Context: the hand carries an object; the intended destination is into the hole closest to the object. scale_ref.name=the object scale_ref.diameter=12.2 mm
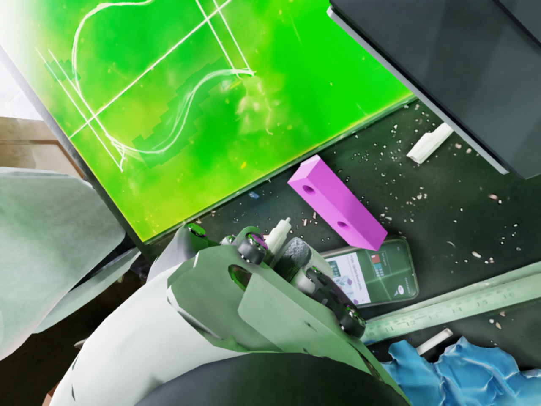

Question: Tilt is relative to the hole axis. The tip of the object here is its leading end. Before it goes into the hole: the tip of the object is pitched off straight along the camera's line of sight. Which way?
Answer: Away from the lens
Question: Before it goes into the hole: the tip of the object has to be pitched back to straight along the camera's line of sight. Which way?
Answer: Toward the lens
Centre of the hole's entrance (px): [309, 190]
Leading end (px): [289, 217]
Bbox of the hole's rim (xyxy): [302, 185, 316, 196]
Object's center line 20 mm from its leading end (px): [276, 238]
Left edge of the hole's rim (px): [302, 186]
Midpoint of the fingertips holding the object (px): [263, 256]
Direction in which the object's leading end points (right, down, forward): [0.53, -0.74, 0.41]
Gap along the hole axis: 28 mm
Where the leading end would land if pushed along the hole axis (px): [309, 191]
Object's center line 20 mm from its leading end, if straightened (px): [274, 237]
